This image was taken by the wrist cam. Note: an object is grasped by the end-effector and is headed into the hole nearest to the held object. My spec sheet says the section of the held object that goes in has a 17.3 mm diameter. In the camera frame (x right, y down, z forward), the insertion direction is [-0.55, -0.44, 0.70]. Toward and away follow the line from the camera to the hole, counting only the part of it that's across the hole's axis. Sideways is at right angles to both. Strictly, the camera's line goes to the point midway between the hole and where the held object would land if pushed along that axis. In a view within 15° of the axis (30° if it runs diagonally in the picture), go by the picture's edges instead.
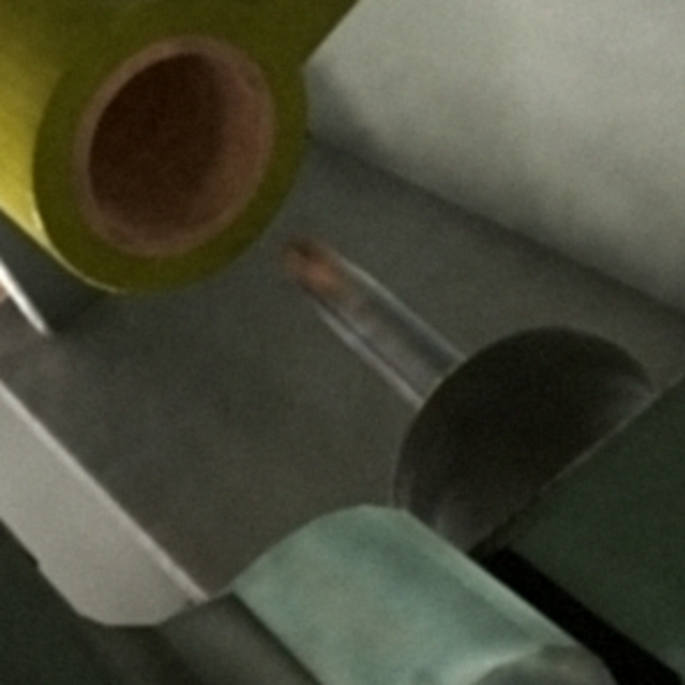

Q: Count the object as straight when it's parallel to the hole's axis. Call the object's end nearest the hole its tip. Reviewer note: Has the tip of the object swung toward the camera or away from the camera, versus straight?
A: The tip has swung 5° away from the camera.
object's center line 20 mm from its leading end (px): [381, 331]
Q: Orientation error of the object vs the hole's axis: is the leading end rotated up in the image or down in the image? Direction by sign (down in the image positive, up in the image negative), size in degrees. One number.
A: -4
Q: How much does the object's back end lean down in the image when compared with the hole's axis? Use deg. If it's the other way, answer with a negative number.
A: 4
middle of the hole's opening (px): [176, 149]
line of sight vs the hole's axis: 37°
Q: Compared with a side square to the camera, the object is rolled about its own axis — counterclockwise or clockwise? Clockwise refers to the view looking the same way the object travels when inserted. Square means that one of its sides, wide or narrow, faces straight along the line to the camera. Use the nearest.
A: clockwise
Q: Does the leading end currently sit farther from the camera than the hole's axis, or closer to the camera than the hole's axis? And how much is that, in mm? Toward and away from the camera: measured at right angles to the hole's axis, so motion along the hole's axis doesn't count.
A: 11.6 mm farther
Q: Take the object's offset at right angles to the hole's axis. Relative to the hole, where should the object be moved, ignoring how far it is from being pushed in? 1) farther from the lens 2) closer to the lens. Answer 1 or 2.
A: 2
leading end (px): [285, 242]
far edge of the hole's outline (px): [238, 194]
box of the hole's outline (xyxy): [88, 53, 259, 239]
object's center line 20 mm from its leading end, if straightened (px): [402, 327]
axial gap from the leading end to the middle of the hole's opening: 8.4 mm
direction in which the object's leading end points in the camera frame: [-0.45, -0.46, 0.76]
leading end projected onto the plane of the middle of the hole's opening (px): [242, 211]
